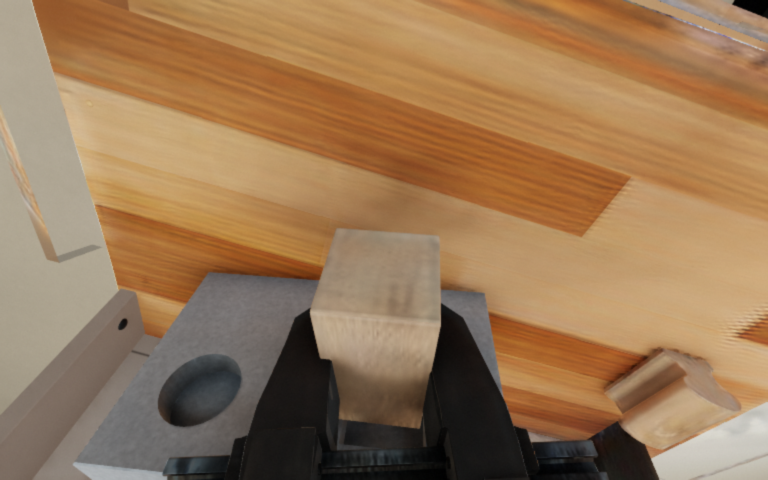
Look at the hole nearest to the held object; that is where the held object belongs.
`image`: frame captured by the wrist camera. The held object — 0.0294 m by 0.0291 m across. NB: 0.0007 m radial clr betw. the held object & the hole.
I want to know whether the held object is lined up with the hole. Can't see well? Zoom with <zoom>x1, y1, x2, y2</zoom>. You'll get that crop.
<zoom>160, 130, 510, 480</zoom>
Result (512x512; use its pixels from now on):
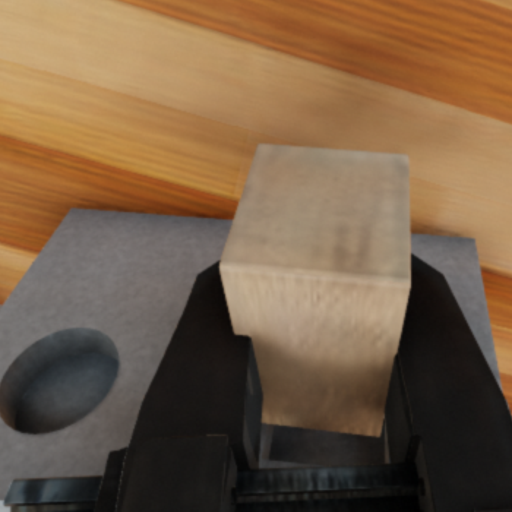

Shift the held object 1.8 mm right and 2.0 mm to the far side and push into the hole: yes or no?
No. That move goes the wrong way. Swing the held object's back end 5 degrees to the far side, pivoting on its leading end. Shift the held object 1.8 mm right and 2.0 mm to the near side. Then guide it straight in.

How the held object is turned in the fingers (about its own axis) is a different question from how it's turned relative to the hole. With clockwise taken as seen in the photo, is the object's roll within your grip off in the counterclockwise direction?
No

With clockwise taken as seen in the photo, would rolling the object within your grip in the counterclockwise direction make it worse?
No
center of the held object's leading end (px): x=323, y=369
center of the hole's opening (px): x=330, y=402
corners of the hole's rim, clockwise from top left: x=282, y=344, x=388, y=354, x=388, y=472, x=261, y=459
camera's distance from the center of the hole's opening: 14.9 cm
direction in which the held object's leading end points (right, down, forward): [-0.01, 0.73, 0.68]
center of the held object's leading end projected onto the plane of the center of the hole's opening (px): x=323, y=394
